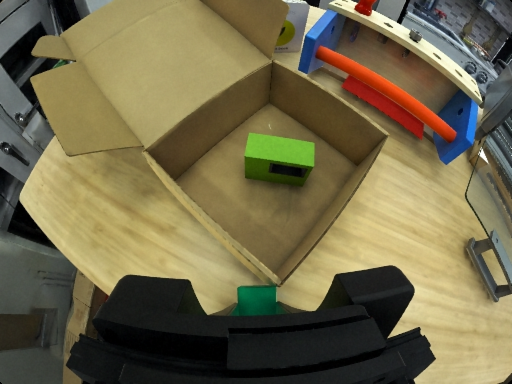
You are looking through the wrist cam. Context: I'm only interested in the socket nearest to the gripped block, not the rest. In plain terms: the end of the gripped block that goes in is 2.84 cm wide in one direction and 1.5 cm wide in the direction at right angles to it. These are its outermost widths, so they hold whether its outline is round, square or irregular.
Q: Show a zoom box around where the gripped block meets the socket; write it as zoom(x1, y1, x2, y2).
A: zoom(150, 90, 390, 330)
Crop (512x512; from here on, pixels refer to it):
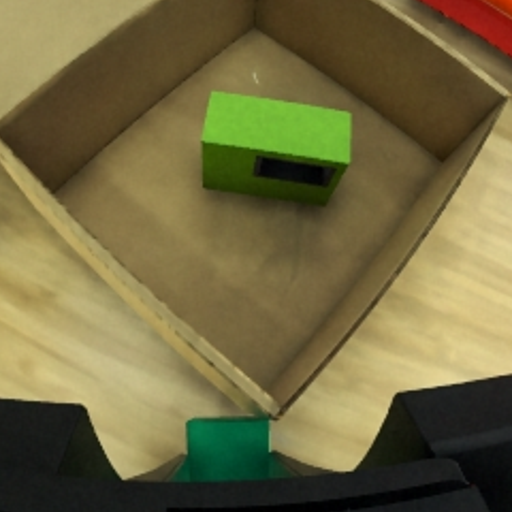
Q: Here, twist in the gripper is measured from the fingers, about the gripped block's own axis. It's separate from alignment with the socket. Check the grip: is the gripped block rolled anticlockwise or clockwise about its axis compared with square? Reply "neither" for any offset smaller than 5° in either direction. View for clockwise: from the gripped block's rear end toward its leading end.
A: anticlockwise
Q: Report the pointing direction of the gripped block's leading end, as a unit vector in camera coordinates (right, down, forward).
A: [-0.03, -0.95, 0.32]
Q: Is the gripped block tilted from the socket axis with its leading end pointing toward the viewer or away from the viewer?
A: toward
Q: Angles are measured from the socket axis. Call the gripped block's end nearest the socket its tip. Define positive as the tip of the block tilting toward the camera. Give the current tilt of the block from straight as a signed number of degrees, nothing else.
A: 4
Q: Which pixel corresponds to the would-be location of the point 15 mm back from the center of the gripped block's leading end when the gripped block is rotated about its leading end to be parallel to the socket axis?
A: [223, 459]
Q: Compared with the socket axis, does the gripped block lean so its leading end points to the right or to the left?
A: left
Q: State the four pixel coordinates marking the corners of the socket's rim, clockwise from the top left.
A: [262, 158], [330, 168], [322, 185], [258, 175]
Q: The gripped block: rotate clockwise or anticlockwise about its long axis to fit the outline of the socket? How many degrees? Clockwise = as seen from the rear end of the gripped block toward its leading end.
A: 9° clockwise
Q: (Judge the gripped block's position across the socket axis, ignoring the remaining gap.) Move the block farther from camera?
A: Yes
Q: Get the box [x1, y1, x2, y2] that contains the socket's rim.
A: [258, 158, 330, 185]
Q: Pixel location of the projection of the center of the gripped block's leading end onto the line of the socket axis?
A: [265, 422]
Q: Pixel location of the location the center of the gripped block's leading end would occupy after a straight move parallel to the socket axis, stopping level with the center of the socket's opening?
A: [263, 160]
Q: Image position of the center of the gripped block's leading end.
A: [229, 418]
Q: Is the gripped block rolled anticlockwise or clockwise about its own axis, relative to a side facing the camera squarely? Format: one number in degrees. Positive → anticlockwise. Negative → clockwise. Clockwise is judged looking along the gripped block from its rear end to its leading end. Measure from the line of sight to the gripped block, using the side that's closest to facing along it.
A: 7
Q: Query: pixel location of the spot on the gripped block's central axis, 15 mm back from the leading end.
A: [230, 458]
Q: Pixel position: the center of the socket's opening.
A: [293, 172]
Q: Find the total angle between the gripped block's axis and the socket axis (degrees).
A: 10
